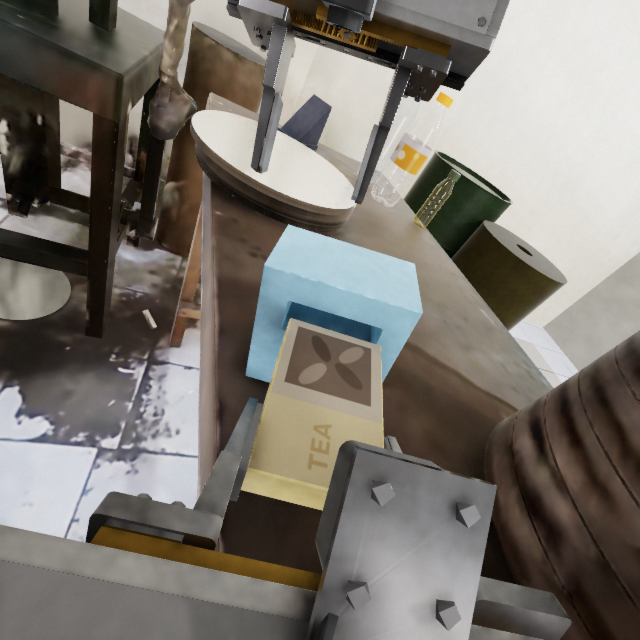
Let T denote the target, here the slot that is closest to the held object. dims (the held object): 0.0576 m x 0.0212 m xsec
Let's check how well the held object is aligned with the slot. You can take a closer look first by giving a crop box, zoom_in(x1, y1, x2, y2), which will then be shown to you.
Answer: zoom_in(150, 280, 450, 580)
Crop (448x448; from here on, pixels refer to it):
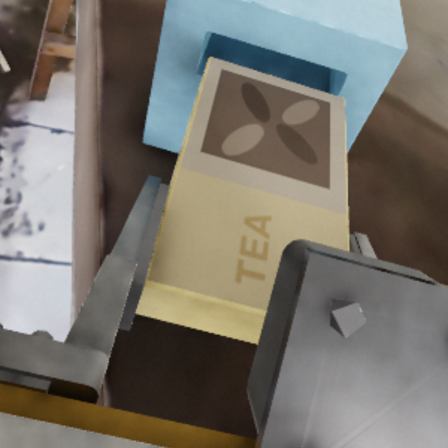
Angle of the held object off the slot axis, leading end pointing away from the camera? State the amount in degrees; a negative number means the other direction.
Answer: -3
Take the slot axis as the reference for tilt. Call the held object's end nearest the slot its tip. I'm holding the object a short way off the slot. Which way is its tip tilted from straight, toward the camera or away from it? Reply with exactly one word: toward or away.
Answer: toward
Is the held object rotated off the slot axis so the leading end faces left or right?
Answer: left
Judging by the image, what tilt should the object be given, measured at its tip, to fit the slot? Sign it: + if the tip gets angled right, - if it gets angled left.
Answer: 2°
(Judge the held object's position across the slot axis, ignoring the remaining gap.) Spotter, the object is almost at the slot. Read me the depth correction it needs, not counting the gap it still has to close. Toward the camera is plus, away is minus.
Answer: +4.1 mm
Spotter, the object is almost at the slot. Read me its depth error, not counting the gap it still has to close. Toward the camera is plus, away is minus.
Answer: -4.1 mm
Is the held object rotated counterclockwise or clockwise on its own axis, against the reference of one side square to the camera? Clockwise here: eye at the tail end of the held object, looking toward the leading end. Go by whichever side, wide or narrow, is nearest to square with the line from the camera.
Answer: clockwise
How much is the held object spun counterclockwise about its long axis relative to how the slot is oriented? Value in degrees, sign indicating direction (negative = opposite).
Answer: -3
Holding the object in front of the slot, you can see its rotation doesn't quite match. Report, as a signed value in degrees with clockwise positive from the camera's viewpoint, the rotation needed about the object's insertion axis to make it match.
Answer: -3 degrees
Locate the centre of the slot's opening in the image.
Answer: (270, 73)
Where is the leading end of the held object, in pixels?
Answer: (270, 93)
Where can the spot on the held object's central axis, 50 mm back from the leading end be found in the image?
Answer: (256, 198)
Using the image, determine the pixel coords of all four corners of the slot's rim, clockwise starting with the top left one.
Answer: (206, 30), (349, 73), (329, 113), (195, 73)
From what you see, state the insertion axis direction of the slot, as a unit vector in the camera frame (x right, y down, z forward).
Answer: [0.15, -0.60, 0.79]
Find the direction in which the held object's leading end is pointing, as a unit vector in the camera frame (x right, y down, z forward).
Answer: [0.12, -0.65, 0.75]
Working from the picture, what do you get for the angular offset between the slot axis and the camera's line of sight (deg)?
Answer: 39°
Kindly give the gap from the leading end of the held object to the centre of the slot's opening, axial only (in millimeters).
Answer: 7.7 mm
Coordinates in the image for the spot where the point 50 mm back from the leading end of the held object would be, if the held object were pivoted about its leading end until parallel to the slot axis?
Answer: (252, 192)
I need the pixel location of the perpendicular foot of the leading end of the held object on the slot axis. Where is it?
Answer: (267, 85)
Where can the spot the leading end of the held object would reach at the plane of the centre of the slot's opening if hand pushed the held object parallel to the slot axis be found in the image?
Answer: (272, 82)
